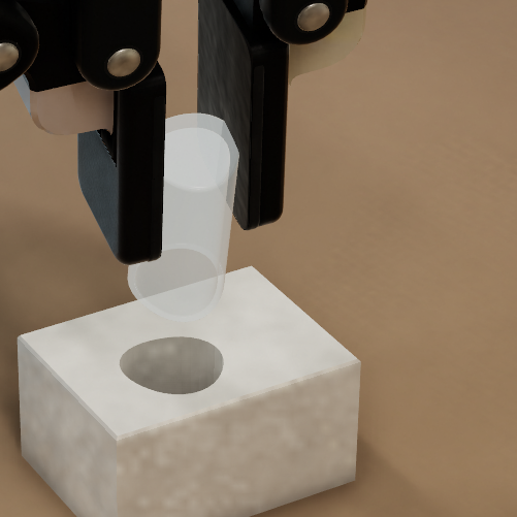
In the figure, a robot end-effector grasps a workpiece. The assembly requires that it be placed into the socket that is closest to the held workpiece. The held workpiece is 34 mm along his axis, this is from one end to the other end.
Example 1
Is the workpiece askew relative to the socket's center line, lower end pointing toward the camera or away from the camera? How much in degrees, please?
Away, 23 degrees
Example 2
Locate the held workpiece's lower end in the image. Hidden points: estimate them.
(177, 281)
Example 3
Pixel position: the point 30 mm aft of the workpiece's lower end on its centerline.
(190, 165)
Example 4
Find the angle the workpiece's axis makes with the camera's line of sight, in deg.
36 degrees
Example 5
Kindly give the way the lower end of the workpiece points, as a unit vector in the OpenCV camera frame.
[-0.06, 0.54, 0.84]
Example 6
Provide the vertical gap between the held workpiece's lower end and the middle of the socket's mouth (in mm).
16.0 mm
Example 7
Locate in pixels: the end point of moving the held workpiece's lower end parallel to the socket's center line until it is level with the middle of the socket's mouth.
(177, 365)
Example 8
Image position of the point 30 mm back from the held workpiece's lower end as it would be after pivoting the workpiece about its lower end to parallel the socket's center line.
(178, 115)
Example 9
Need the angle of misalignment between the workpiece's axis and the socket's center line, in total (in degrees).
23 degrees
